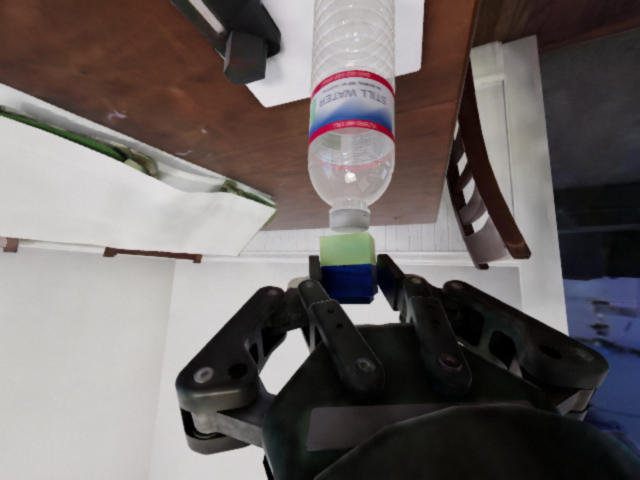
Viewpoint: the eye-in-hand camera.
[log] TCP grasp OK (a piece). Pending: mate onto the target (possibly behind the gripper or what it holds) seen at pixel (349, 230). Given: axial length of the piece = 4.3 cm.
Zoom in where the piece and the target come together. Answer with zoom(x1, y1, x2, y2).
zoom(270, 190, 400, 320)
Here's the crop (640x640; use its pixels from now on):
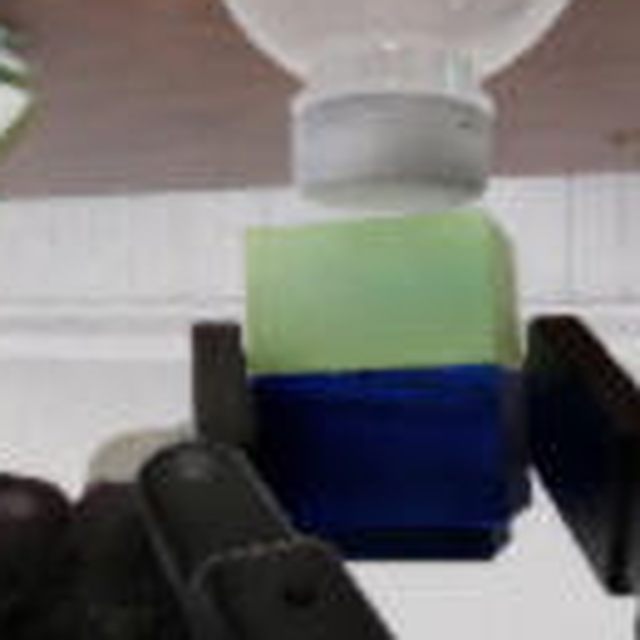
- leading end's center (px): (386, 235)
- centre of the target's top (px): (389, 198)
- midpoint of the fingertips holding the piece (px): (378, 376)
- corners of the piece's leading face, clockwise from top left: (241, 228), (486, 206), (514, 241), (307, 258)
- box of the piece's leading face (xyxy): [241, 206, 514, 258]
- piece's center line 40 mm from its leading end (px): (402, 528)
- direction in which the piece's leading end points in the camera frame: [-0.04, -0.99, 0.15]
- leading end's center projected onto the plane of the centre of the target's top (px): (387, 191)
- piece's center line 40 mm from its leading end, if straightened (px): (380, 528)

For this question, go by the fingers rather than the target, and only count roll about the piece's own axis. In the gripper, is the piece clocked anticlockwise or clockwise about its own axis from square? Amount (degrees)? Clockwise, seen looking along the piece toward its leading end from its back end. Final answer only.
anticlockwise, 22 degrees

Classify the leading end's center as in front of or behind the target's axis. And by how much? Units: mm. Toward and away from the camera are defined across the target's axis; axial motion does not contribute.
Unclear from this view: probably between 11 mm in front and 5 mm behind. I'd look again from closer, or from another side.
